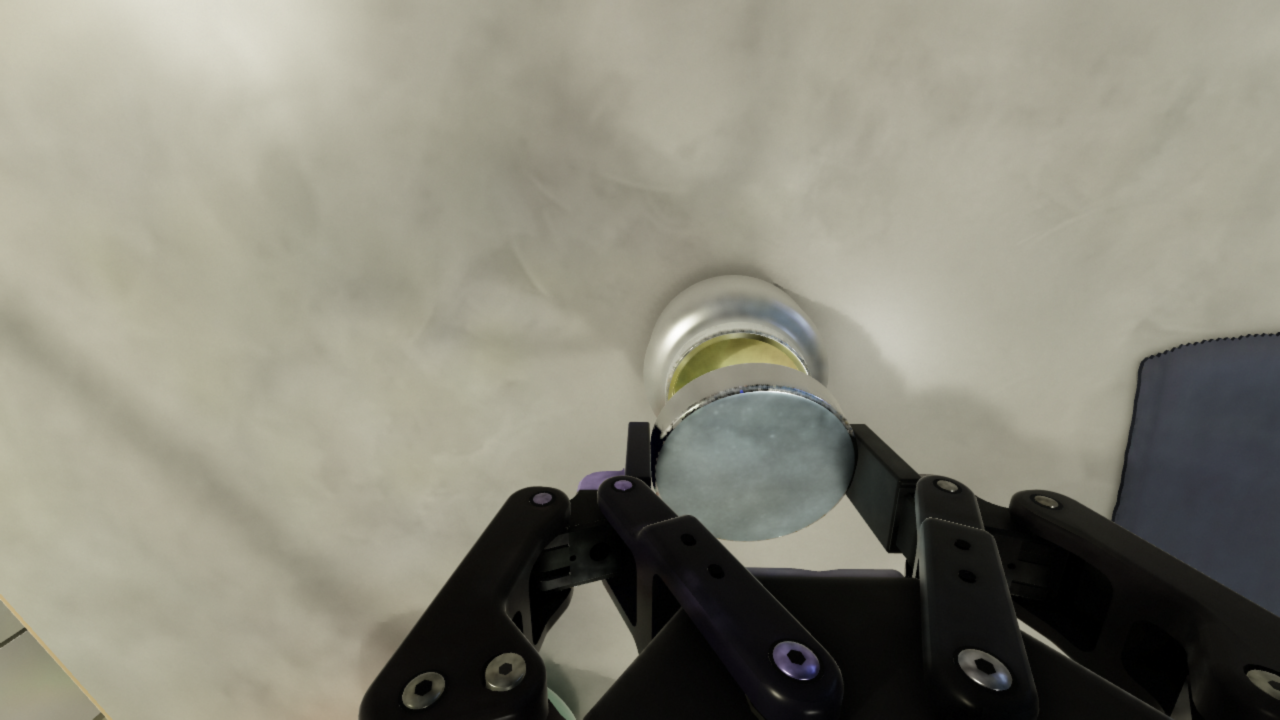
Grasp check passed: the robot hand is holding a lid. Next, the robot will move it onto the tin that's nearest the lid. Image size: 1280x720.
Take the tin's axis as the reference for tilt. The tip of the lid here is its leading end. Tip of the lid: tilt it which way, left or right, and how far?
2.4° to the right
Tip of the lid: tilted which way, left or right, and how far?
2.4° to the left
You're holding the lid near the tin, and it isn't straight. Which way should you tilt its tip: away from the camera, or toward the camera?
away
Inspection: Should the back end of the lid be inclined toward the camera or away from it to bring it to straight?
The back end should be inclined 10.9° toward the camera.
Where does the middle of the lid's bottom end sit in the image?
[746, 445]
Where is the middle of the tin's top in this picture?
[738, 400]
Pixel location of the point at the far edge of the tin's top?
[751, 464]
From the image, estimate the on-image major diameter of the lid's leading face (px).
196
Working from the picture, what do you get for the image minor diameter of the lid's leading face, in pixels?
150
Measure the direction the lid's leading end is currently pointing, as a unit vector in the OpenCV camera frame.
[0.02, -0.49, 0.87]
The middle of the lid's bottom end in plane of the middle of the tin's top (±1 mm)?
no
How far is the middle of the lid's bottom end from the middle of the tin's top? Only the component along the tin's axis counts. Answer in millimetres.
35.6 mm
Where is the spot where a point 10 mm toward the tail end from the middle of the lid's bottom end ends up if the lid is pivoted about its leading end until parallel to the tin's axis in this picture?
[749, 461]
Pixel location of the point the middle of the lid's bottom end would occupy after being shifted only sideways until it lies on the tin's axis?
[747, 444]
